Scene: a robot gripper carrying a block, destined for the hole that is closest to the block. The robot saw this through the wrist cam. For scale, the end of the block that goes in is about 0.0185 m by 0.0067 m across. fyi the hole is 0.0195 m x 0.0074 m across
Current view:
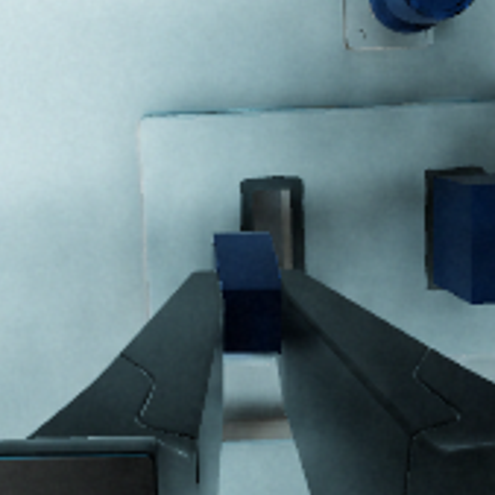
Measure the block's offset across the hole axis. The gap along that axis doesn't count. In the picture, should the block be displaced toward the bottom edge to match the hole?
No
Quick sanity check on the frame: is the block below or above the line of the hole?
Below
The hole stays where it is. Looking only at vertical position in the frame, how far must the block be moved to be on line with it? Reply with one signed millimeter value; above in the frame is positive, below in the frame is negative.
+6.6 mm
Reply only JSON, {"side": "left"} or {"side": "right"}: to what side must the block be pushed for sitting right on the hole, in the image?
{"side": "right"}
